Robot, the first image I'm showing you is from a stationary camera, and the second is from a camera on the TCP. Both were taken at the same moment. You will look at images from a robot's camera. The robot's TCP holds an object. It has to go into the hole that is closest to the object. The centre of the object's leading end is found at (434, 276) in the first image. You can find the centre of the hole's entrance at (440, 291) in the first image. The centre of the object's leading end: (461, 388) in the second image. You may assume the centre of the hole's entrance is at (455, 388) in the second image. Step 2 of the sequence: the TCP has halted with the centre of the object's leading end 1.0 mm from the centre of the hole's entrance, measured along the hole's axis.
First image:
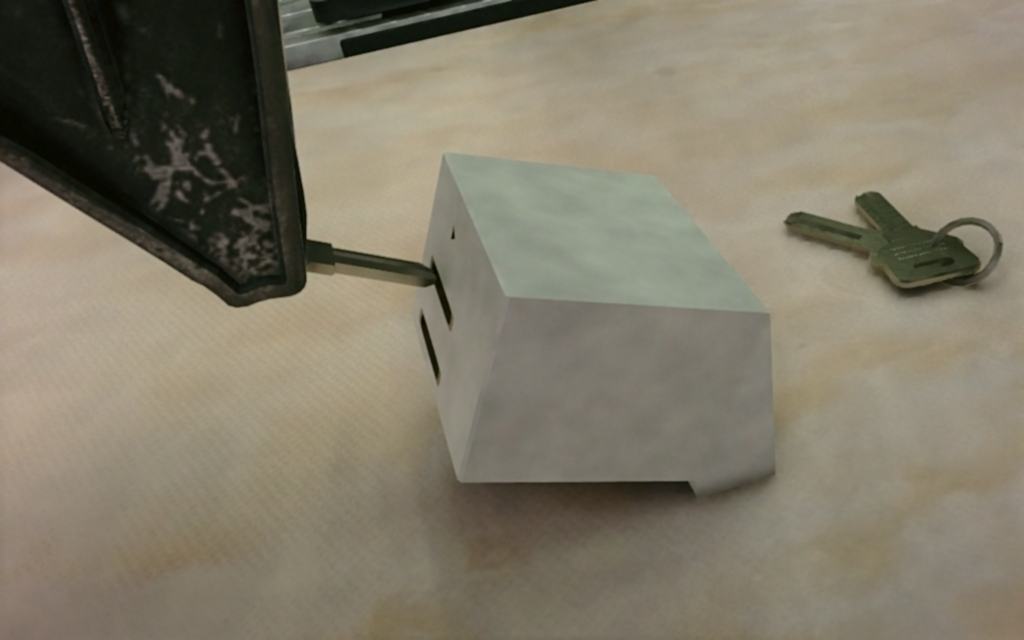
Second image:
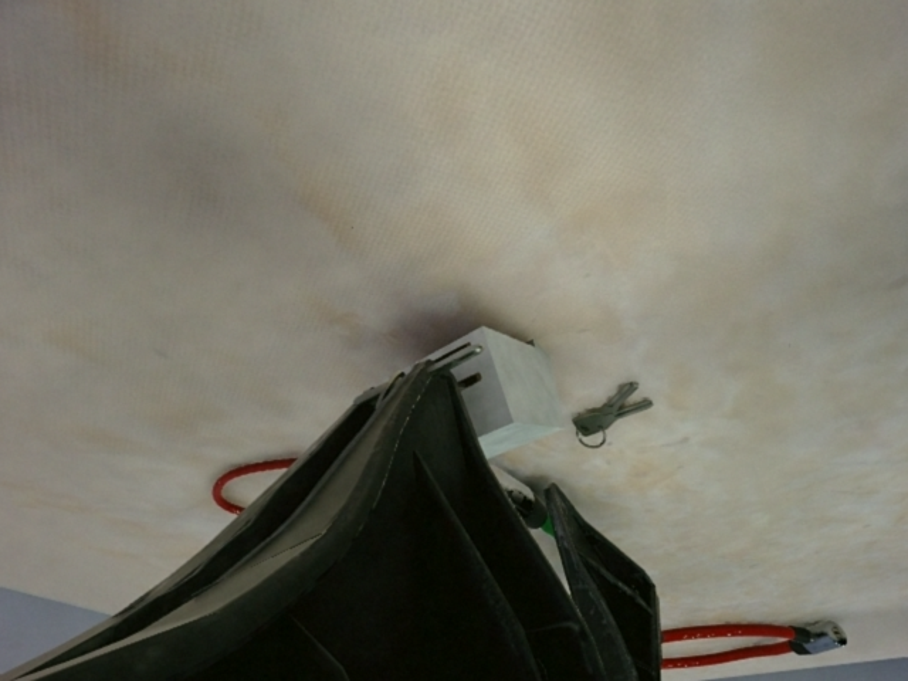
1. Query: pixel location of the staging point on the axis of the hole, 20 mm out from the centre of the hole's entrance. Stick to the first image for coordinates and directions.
(326, 284)
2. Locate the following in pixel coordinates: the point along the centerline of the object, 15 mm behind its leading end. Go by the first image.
(351, 262)
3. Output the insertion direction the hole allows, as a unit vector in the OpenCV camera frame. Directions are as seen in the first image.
[0.95, 0.05, 0.32]
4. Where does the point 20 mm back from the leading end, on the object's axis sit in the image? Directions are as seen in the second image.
(428, 388)
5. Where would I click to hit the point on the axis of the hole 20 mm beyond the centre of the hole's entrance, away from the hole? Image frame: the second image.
(420, 381)
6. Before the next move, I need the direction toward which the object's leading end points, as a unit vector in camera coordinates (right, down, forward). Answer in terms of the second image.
[0.52, 0.09, 0.85]
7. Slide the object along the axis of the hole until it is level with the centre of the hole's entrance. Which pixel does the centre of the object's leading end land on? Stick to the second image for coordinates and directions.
(462, 389)
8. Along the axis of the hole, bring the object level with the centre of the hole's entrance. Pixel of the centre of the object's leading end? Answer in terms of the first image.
(439, 277)
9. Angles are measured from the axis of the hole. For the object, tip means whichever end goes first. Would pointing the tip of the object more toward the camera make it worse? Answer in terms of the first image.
No
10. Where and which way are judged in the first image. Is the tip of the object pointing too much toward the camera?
No
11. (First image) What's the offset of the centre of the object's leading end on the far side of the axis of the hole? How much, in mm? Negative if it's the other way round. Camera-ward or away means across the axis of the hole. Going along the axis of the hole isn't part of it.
1
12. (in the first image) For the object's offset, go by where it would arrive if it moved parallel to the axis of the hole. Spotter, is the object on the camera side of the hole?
No
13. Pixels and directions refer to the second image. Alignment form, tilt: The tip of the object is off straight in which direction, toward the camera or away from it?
The tip is off straight by 3.6° away from the camera.
